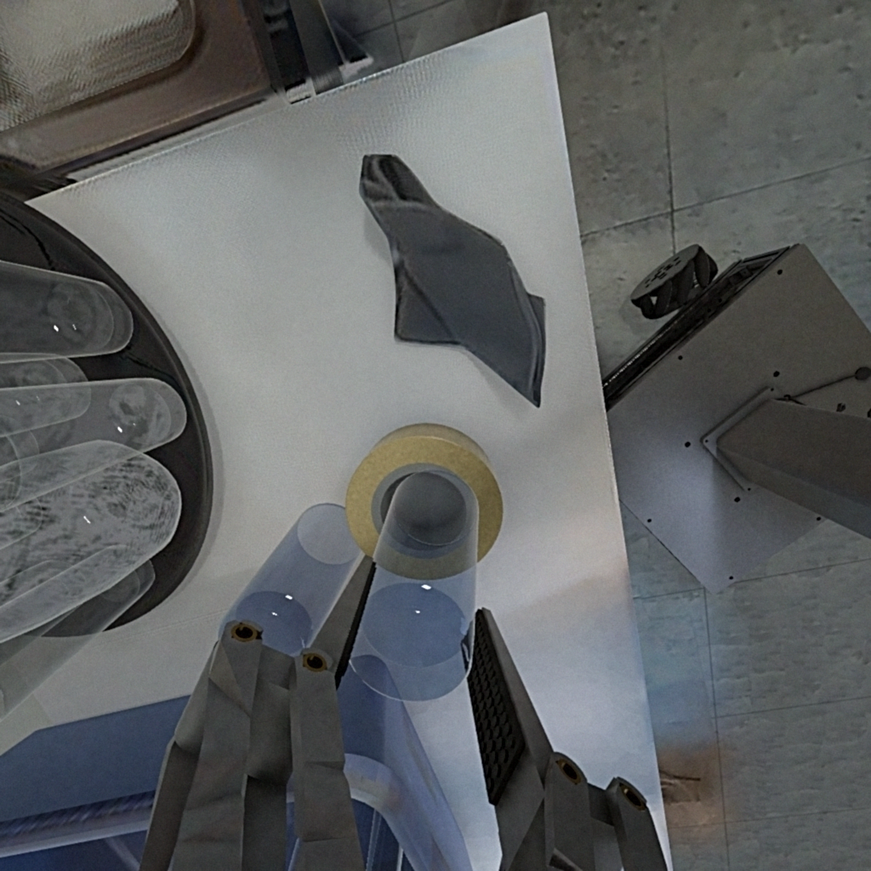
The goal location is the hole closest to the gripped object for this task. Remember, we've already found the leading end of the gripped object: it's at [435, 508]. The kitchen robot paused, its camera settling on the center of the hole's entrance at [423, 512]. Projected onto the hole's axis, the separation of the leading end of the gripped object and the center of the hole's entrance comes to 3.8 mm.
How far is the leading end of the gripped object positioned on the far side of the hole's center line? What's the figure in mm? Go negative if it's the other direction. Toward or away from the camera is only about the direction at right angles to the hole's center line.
-6.6
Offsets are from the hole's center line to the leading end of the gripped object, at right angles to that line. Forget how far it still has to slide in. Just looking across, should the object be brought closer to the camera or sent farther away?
farther away
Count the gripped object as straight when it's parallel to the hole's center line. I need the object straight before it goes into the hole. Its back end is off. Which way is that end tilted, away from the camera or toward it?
Away from the camera.
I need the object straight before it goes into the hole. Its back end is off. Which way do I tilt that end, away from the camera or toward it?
Toward the camera.
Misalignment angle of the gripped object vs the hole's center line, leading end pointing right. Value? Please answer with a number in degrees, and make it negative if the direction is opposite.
2
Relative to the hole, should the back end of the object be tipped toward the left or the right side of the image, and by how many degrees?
Toward the right side, 2 degrees
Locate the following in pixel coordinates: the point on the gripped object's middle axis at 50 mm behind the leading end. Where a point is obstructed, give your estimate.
[427, 551]
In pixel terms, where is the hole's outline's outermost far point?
[417, 550]
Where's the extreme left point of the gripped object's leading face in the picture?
[392, 501]
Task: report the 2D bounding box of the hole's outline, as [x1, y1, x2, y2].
[380, 472, 466, 550]
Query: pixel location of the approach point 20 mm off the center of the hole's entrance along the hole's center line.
[420, 526]
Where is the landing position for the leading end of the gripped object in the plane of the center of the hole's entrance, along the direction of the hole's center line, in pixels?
[435, 506]
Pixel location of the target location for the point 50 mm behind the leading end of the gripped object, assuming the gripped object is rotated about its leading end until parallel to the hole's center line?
[430, 547]
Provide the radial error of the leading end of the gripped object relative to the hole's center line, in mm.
10.5 mm
